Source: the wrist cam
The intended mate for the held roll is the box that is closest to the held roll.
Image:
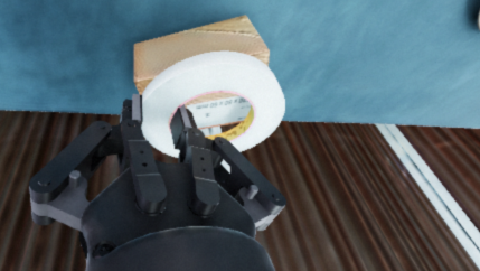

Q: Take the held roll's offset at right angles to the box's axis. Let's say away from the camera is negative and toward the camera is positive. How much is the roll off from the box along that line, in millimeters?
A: +6.2 mm
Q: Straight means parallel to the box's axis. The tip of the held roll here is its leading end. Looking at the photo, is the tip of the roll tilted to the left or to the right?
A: To the right.
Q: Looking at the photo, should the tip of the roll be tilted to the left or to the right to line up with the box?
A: To the left.
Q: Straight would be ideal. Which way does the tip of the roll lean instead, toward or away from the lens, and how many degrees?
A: Toward the lens, 2°
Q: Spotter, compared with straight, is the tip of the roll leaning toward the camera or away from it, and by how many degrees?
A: Toward the camera, 2°
